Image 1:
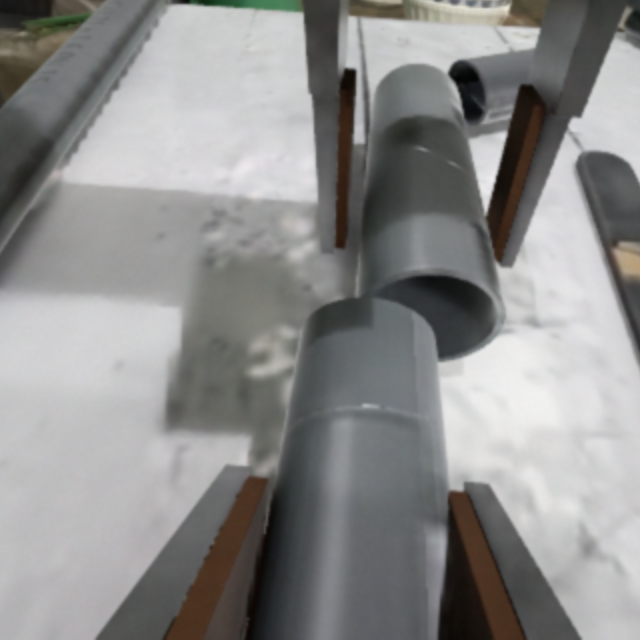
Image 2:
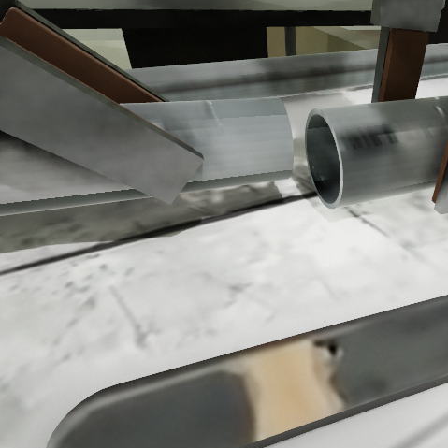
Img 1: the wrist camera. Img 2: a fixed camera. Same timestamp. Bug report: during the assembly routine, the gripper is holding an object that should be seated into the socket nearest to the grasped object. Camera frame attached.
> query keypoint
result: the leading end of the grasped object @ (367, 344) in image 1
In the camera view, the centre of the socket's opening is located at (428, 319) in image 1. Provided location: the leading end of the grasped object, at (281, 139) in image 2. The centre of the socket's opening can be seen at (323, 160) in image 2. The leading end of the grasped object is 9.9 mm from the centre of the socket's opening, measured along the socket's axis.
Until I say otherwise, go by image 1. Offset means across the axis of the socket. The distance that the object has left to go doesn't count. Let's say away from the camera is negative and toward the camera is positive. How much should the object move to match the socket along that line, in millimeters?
-5 mm

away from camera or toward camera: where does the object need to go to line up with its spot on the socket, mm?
away from camera, 5 mm

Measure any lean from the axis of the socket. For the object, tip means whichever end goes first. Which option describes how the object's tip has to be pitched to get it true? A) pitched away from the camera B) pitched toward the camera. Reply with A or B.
B

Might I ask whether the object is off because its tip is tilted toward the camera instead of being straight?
No

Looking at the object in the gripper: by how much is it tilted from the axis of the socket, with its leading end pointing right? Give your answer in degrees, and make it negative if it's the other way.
0

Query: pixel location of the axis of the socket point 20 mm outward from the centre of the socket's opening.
(433, 404)

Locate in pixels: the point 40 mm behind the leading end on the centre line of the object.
(350, 584)

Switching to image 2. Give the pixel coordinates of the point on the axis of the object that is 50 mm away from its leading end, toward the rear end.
(112, 153)

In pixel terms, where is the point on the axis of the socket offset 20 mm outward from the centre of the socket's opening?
(264, 170)

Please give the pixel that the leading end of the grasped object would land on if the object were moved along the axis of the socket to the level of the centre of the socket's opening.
(308, 135)

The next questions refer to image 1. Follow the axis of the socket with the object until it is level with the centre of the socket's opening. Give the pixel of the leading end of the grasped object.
(370, 304)
